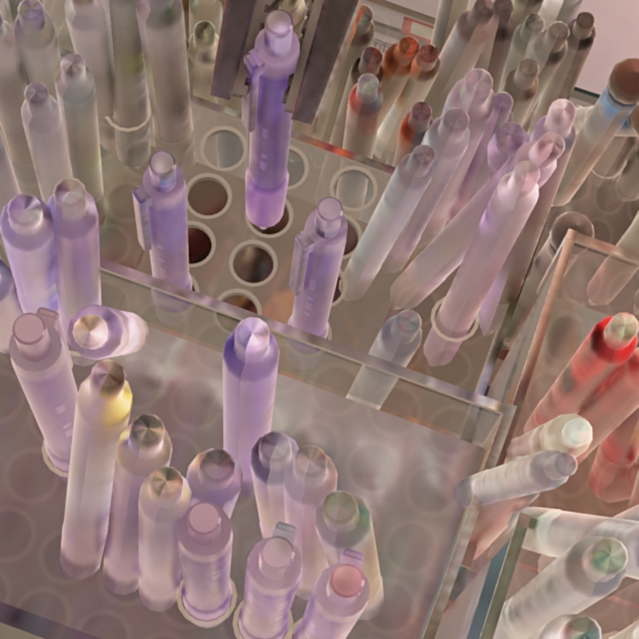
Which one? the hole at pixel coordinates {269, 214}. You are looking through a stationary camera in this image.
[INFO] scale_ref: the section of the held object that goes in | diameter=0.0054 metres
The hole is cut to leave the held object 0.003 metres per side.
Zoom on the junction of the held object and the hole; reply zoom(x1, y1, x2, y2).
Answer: zoom(180, 150, 330, 300)
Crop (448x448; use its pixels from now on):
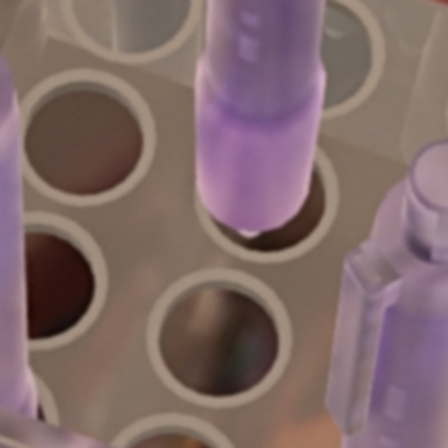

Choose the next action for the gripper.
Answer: Shift the held object 5.3 mm further from the camera. Then slide it straight in.
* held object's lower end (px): [249, 230]
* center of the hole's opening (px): [266, 194]
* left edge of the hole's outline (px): [205, 189]
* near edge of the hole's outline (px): [262, 252]
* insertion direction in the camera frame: [-0.05, 0.26, 0.97]
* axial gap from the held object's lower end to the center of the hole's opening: 4.9 mm
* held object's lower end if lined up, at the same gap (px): [267, 178]
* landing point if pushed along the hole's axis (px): [247, 245]
